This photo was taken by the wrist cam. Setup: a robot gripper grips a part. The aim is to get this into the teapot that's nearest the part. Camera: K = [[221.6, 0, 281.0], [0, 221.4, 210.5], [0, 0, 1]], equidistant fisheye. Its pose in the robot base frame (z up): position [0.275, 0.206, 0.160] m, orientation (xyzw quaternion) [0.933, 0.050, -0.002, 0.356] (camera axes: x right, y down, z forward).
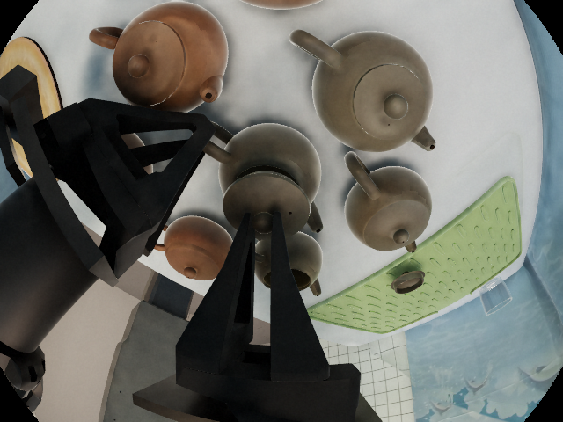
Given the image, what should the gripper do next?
Shift the part 0.10 cm to the left and 0.39 cm away from the viewer. Then push it straight in.
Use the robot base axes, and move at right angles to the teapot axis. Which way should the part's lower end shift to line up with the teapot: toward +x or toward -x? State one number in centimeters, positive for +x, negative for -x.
-0.12
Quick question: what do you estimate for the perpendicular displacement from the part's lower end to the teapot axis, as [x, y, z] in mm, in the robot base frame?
[-1.2, -3.8, 0.0]
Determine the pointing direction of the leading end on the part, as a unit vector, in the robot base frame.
[0.00, 0.03, -1.00]
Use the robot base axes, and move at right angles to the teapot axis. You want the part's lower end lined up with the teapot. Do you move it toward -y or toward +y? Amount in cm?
-y, 0.38 cm
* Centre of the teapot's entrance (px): (266, 196)
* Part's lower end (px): (267, 200)
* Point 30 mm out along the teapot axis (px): (261, 229)
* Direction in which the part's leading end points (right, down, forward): [0.04, -0.68, 0.73]
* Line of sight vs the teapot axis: 38°
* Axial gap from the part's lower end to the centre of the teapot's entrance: 0.89 cm
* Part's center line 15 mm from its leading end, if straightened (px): (264, 216)
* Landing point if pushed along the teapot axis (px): (268, 191)
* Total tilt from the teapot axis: 1°
